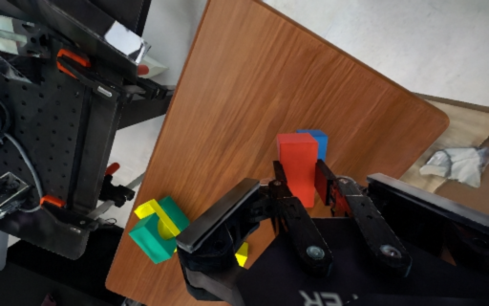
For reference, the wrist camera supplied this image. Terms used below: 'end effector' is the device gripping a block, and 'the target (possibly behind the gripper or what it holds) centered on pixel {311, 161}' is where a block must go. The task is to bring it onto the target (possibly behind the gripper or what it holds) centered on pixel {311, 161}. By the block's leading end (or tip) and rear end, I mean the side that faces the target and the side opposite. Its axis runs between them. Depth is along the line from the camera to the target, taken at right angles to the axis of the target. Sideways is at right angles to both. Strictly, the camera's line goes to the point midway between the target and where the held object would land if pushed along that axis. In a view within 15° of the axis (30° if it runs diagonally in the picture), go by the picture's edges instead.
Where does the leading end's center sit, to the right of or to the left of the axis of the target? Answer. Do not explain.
left
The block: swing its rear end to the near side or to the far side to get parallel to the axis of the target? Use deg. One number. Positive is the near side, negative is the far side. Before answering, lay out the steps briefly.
If it were straight, the block would be seen about 25° from end-on
It's seen about 25° from end-on
Its rear end leans 25 - 25 = 0°
So: 0
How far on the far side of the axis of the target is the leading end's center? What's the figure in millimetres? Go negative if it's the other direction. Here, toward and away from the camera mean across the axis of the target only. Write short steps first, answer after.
Leading end at x=291, y=163, target at x=311, y=161
Gap along the axis ≈ 30.6 mm
Pushed straight on, it lands at x=287, y=152
Its miss has a component of 19.2 px to the near side
Scale that way ≈ 0.82 px/mm
Offset = 19.2 / 0.82 = 23.4 mm
So: -23.4
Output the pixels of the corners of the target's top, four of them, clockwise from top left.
x=300, y=135, x=328, y=135, x=322, y=185, x=296, y=185
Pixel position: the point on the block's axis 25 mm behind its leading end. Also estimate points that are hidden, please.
x=296, y=175
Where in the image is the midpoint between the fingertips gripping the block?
x=295, y=170
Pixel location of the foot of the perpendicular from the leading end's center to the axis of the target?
x=319, y=174
